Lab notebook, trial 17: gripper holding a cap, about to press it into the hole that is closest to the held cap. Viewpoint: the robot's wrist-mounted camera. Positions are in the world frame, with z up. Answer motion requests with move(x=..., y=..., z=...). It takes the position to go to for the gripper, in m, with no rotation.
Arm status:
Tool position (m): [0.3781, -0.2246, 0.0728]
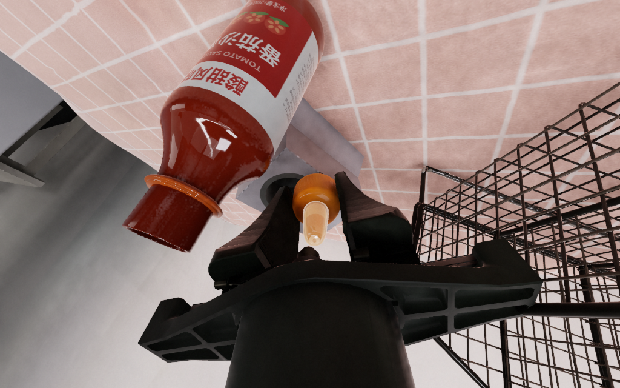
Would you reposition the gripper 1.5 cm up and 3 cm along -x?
move(x=0.3481, y=-0.2246, z=0.0878)
